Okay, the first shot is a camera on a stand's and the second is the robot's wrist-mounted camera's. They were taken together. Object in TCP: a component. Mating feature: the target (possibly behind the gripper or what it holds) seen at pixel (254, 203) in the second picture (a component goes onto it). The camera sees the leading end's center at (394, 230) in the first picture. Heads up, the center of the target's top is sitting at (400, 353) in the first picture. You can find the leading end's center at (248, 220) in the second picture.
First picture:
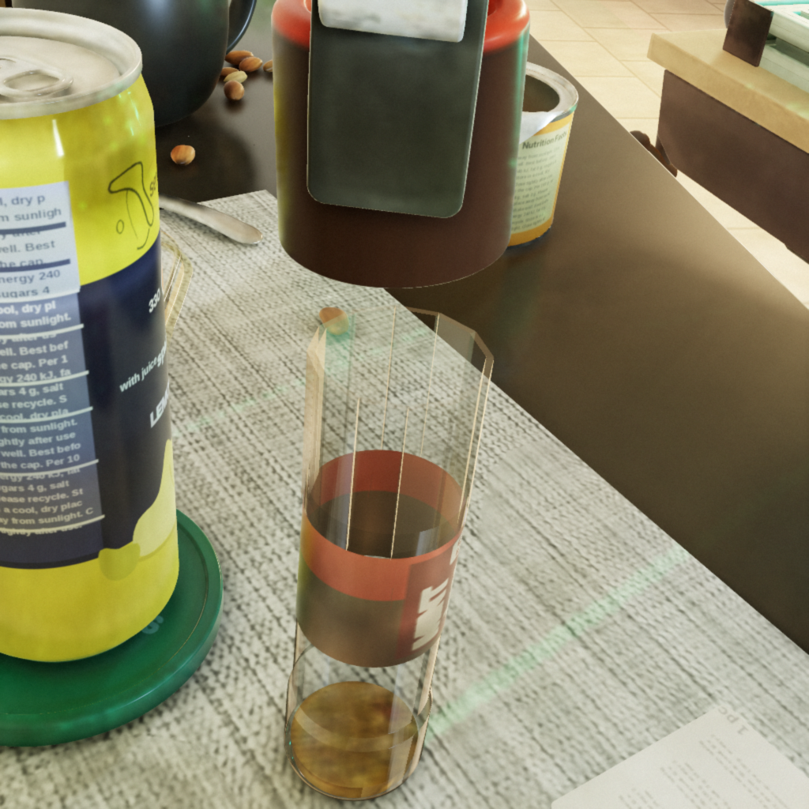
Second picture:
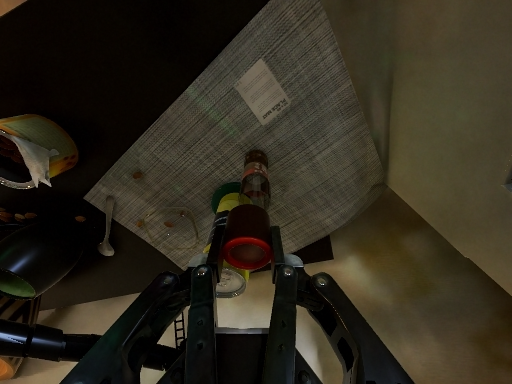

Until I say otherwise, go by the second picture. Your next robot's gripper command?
Tilt the component's back end 4.4° toward the camera, pivoting on its leading end. Move the component 4.0 mm right and 3.6 mm toward the camera. Then push it straight on.
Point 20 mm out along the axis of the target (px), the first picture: (411, 253)
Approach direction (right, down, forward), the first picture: [-0.09, 0.80, 0.59]
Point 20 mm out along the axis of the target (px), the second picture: (253, 216)
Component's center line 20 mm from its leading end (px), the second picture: (247, 238)
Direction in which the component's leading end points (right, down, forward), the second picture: [0.01, -0.59, 0.81]
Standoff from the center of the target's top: 21.7 mm
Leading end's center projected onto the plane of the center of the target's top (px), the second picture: (249, 206)
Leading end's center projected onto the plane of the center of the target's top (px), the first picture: (384, 338)
